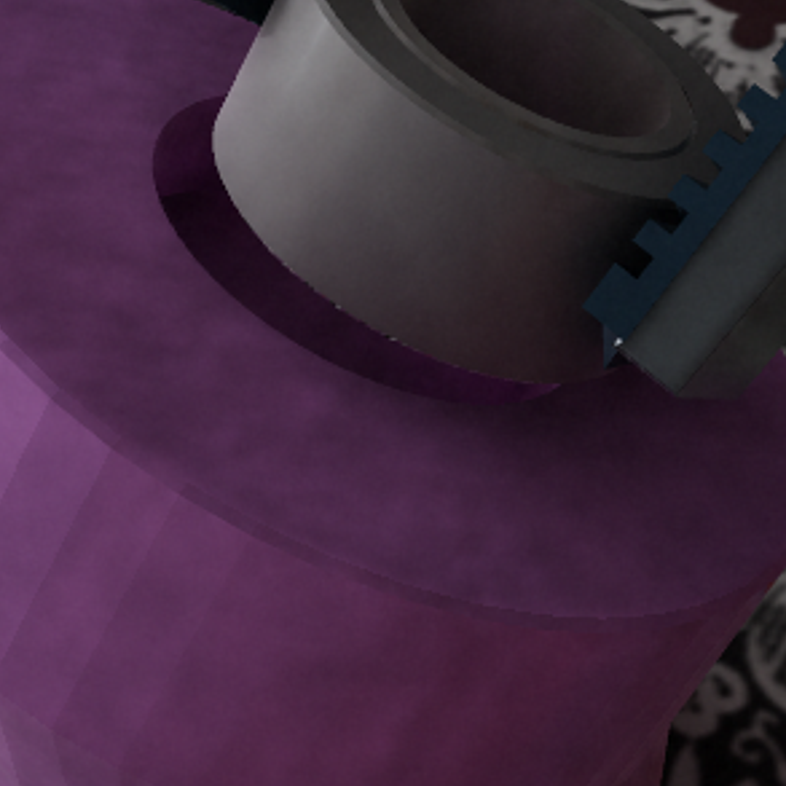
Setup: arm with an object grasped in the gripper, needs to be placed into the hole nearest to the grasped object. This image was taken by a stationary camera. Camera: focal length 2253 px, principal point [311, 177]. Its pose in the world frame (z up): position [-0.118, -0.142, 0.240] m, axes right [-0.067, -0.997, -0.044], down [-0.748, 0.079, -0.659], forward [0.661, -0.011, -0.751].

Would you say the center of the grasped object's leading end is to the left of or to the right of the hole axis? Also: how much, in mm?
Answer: 3.6 mm right

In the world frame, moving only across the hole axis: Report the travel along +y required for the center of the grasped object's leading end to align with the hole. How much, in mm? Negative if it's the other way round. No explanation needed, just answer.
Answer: 2.6

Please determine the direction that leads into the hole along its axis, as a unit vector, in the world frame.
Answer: [-0.23, 0.47, -0.85]

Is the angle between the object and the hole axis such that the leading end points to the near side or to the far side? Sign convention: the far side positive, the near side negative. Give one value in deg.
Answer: 0

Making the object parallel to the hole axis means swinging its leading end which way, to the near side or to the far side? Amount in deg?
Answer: 0°

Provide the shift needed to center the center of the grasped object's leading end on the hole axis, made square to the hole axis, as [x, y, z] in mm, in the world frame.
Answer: [2.7, 2.6, 0.7]
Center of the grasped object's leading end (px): [429, 224]
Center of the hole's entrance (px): [372, 239]
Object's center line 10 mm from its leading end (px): [484, 129]
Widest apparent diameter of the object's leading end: 479 px
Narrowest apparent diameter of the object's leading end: 224 px
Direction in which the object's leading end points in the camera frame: [-0.41, 0.78, 0.47]
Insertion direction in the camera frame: [-0.41, 0.77, 0.48]
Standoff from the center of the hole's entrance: 4.6 mm
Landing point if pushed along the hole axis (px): [406, 266]
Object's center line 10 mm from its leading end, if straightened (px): [484, 130]
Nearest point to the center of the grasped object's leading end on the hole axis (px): [396, 197]
